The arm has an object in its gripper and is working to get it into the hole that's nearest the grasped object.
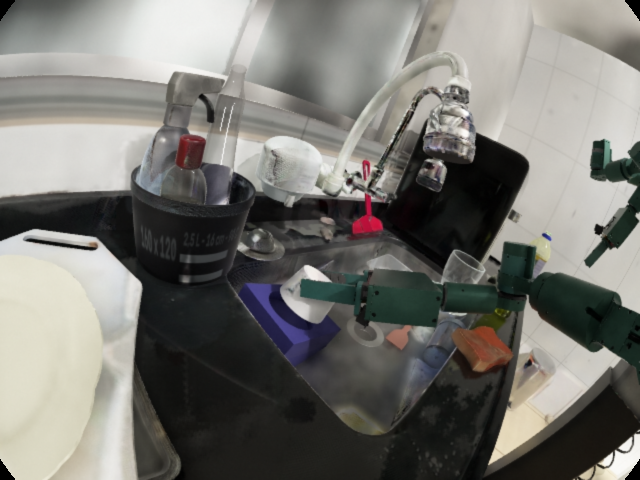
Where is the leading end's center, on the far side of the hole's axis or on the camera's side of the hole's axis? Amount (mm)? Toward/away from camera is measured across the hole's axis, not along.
Hard to tell from this view: probably between 5 mm to the camera's side and 9 mm to the far side. A closer look or another angle would help.

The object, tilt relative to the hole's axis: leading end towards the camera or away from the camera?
towards

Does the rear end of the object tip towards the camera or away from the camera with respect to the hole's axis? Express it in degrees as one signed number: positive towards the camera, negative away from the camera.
-2

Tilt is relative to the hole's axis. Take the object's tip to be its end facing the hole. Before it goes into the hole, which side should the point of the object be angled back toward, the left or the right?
It should be angled back toward the right.

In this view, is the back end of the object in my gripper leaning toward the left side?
No

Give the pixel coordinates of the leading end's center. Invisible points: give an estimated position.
(301, 304)

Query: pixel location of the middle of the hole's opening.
(292, 309)

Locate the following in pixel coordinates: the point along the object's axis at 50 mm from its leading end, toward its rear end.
(322, 280)

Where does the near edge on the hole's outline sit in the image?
(283, 320)

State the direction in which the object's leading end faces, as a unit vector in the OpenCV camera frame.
[-0.63, 0.76, 0.16]

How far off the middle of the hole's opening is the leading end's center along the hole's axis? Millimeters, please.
16 mm

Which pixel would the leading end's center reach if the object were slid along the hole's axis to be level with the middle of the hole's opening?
(295, 311)
